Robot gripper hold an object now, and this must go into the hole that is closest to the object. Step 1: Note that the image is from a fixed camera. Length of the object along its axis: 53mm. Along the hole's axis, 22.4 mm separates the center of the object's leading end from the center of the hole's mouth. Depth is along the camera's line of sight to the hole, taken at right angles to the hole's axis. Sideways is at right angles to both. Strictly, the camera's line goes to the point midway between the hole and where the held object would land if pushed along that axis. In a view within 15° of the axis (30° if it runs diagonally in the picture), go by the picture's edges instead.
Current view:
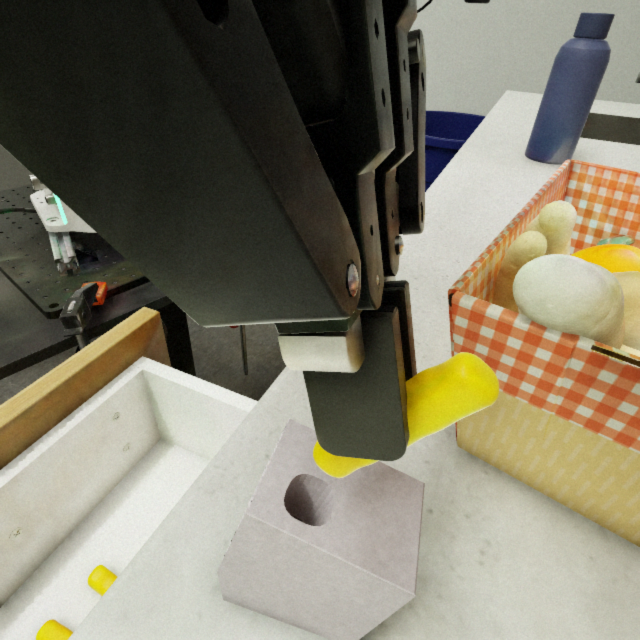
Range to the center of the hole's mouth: 14.6 cm
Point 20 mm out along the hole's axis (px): [332, 465]
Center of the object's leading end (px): [327, 457]
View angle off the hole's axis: 33 degrees
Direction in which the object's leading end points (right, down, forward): [-0.64, 0.53, 0.55]
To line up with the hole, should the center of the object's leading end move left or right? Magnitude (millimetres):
2.6 mm right
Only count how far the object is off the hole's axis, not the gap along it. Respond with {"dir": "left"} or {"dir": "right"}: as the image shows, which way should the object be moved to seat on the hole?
{"dir": "right"}
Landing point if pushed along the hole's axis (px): [302, 496]
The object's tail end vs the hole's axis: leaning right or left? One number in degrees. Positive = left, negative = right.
-21
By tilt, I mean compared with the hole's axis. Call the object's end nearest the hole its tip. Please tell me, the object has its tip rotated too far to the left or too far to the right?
Too far to the left.
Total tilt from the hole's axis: 22 degrees
